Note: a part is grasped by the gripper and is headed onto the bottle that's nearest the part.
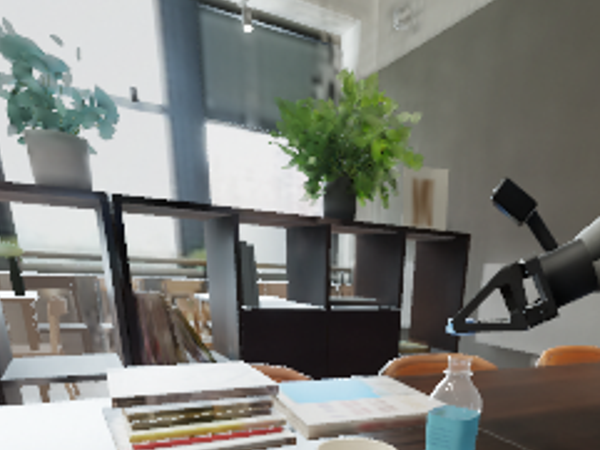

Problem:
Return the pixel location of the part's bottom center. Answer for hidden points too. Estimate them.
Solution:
(460, 333)
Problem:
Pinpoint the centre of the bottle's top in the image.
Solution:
(459, 358)
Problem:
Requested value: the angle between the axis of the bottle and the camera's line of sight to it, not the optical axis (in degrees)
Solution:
81
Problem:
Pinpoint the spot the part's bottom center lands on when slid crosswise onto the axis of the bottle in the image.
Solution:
(462, 334)
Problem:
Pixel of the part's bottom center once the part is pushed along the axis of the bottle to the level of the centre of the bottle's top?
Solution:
(458, 357)
